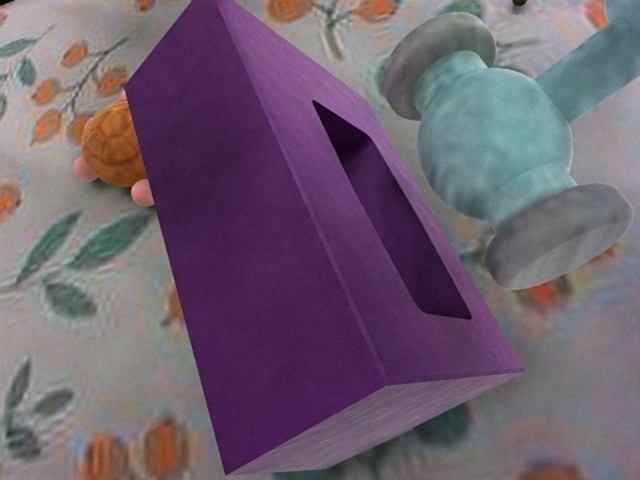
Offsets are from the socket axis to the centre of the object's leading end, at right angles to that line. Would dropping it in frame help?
No

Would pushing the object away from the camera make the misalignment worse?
Yes
